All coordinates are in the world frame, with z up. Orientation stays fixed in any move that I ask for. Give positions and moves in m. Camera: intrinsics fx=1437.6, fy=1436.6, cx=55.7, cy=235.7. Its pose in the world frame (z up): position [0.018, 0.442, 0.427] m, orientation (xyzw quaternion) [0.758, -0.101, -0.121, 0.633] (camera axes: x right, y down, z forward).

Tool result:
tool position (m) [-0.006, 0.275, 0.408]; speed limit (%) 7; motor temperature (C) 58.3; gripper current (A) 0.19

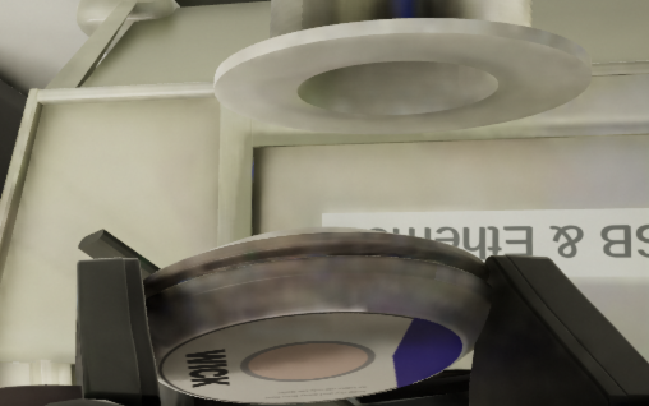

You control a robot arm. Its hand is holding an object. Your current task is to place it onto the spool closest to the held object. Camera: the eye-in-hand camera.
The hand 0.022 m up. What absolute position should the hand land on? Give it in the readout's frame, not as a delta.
[-0.006, 0.275, 0.430]

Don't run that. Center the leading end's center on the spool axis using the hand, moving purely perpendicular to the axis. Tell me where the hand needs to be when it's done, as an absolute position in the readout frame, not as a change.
[0.005, 0.276, 0.408]
